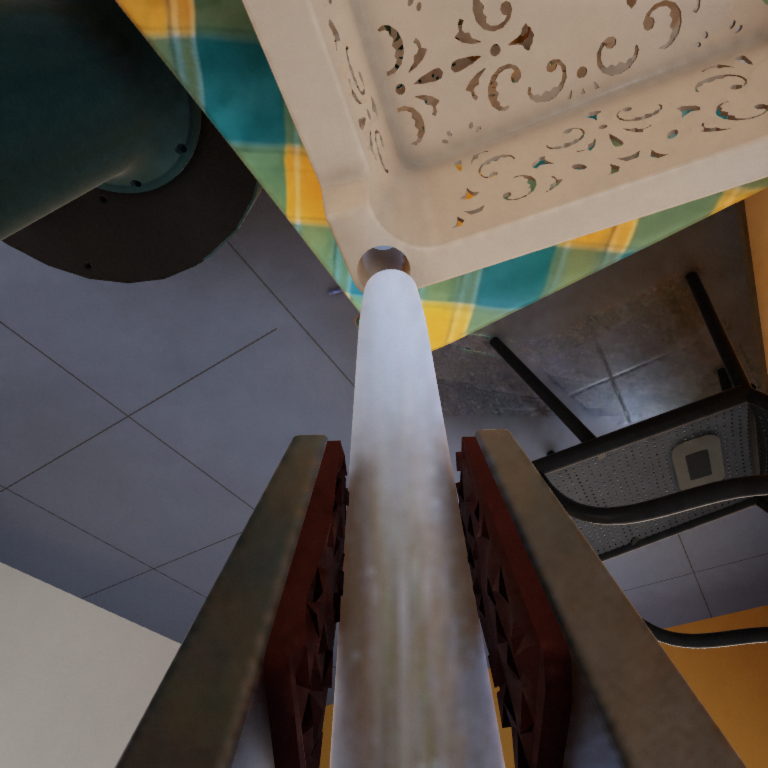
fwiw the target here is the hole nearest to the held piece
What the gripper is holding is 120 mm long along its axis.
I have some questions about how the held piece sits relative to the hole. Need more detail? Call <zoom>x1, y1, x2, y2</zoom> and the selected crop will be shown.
<zoom>240, 210, 520, 490</zoom>
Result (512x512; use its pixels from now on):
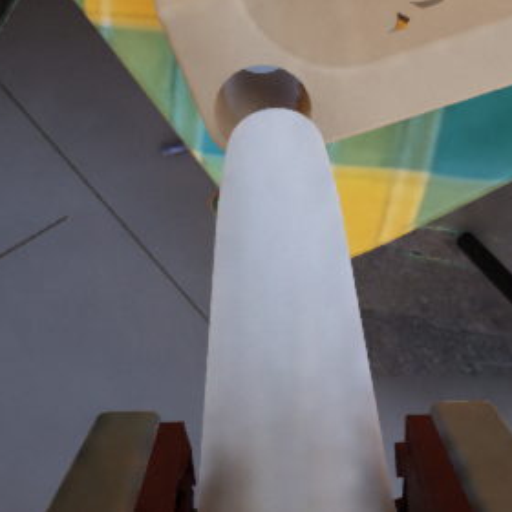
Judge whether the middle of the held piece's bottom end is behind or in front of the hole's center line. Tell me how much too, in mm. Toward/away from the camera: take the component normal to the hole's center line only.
0.2 mm in front
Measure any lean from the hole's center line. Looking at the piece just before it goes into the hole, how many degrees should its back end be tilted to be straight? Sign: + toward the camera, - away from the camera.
-2°
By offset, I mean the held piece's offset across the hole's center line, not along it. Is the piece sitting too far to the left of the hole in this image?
No
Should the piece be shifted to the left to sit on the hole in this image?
Yes
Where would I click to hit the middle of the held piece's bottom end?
[275, 153]
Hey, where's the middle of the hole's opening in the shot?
[262, 111]
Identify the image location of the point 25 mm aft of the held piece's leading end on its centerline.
[280, 241]
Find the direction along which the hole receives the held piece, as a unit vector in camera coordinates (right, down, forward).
[-0.01, -0.64, 0.77]
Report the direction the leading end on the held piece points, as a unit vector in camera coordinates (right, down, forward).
[-0.01, -0.61, 0.79]
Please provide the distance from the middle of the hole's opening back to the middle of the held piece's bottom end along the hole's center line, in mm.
14.6
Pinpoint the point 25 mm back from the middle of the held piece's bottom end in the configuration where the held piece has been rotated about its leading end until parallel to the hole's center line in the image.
[279, 246]
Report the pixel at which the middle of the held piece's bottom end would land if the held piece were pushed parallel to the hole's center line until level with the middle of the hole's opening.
[274, 110]
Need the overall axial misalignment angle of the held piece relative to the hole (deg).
2
